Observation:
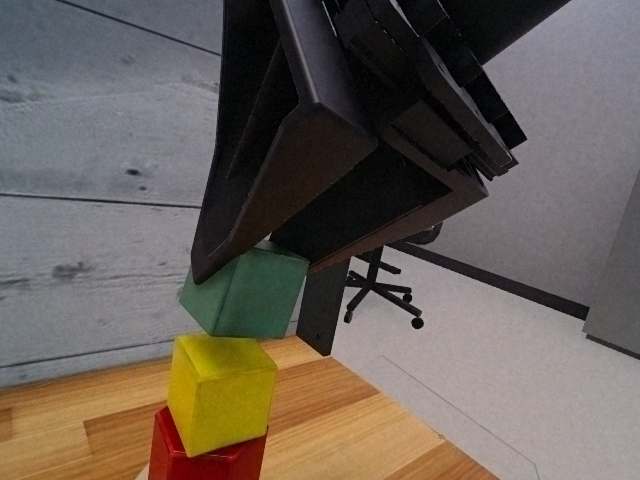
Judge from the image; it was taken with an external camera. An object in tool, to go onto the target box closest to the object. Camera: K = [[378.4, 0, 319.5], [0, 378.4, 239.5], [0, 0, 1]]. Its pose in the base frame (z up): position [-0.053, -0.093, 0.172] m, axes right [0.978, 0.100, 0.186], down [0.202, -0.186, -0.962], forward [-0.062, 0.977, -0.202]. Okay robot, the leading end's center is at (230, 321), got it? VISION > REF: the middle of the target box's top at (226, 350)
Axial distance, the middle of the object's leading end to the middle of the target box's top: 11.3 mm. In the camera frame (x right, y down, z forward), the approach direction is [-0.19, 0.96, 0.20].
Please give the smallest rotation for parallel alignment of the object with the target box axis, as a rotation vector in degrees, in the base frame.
[9, -7, 0]
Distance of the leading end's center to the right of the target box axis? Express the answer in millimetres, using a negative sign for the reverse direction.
-0.1
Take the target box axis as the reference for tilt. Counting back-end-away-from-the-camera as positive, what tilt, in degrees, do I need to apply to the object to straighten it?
-7 degrees
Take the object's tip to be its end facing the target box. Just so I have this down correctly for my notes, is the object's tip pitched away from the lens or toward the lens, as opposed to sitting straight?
Toward
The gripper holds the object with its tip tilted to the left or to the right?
The tip is tilted to the left.
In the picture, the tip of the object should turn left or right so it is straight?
right
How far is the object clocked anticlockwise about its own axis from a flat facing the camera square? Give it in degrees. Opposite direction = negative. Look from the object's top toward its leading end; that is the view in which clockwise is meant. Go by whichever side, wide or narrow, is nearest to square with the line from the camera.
33
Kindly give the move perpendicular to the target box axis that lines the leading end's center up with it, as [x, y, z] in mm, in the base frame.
[0.0, 0.3, 0.0]
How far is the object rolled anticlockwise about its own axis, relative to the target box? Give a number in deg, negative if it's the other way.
5
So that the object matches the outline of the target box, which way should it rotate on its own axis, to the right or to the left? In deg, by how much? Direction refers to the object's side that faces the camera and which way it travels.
Left, 5°
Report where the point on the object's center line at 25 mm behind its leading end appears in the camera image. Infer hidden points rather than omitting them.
(252, 255)
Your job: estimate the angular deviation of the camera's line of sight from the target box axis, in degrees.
60°
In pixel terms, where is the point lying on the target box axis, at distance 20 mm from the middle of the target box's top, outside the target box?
(234, 298)
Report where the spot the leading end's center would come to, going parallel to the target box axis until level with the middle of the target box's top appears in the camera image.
(226, 350)
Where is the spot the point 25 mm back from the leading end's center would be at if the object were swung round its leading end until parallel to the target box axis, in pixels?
(240, 254)
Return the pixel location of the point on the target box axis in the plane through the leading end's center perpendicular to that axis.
(230, 321)
